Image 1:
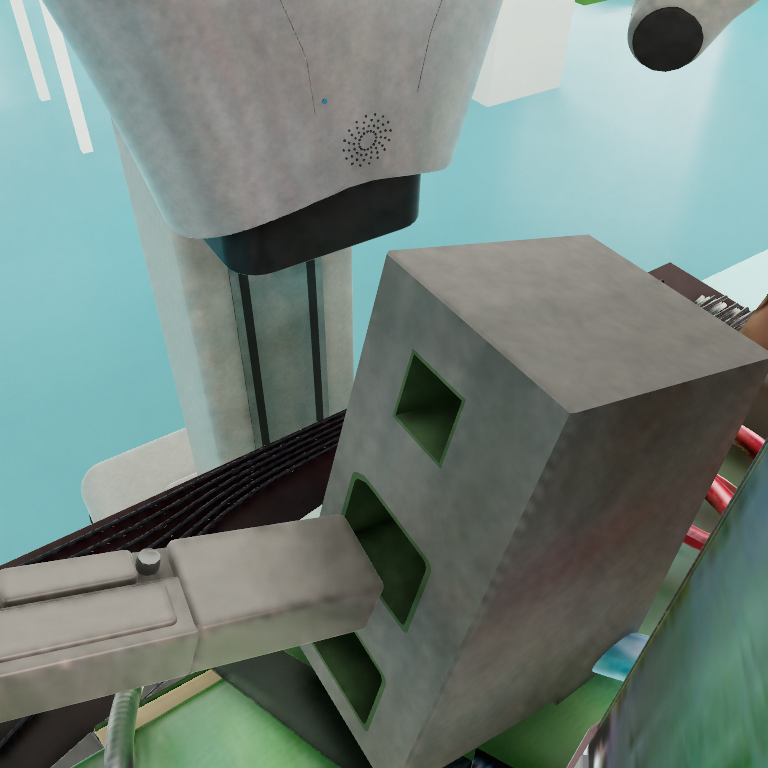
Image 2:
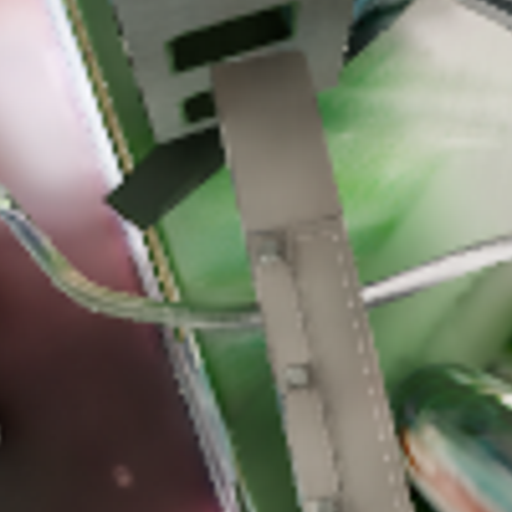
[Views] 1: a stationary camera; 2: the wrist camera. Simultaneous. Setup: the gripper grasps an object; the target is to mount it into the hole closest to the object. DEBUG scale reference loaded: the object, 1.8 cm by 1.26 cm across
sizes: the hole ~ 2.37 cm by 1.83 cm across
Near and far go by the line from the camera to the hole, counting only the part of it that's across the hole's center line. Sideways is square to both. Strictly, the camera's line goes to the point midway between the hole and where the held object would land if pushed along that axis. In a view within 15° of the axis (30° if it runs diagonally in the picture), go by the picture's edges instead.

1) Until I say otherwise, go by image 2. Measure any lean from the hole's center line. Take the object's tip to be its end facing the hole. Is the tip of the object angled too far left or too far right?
Too far right

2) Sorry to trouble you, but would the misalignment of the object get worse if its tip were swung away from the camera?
Yes

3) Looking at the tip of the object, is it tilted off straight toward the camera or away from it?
Away

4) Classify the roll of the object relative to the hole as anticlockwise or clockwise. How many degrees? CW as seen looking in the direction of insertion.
1° clockwise

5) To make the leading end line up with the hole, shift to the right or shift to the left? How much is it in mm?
3 mm left

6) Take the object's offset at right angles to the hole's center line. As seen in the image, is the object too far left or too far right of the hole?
Too far right
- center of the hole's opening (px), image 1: (380, 548)
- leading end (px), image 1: (356, 569)
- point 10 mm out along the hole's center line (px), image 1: (335, 564)
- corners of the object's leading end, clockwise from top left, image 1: (344, 510), (388, 586), (368, 630), (327, 554)
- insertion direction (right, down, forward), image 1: [0.81, -0.17, 0.57]
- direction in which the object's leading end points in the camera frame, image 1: [0.84, -0.04, 0.54]
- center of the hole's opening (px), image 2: (232, 38)
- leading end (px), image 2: (257, 68)
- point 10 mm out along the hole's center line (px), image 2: (249, 86)
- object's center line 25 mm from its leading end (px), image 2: (285, 193)
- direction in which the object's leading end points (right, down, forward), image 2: [-0.20, -0.96, 0.21]
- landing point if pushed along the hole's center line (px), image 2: (245, 33)
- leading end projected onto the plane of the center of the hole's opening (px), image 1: (387, 557)
